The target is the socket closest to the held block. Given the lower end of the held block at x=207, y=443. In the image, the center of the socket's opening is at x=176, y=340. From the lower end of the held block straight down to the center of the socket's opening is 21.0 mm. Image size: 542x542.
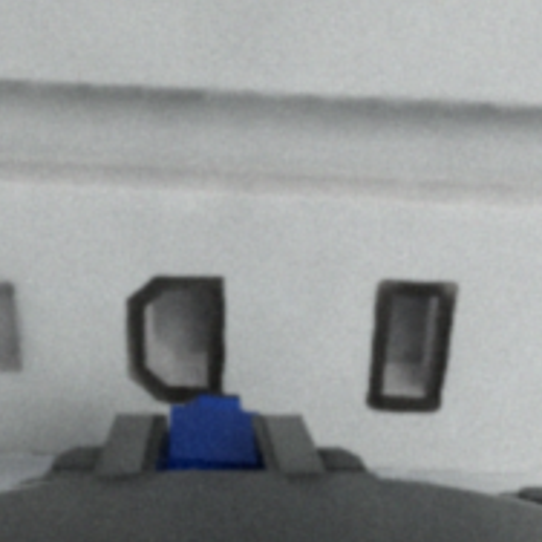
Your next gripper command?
Tilt the held block's tail end 3 degrees to the left and 11 degrees away from the viewer, pivoting on its leading end. Shift the held block 7 mm to the left and 4 mm toward the viewer. Then slide it straight in.
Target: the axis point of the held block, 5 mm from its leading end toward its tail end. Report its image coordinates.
x=207, y=458
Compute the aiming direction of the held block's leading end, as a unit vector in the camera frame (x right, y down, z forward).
[-0.06, -0.43, 0.90]
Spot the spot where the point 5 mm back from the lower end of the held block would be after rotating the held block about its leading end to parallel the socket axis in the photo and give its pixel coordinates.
x=205, y=464
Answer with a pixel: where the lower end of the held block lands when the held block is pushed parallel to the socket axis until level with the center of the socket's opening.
x=216, y=365
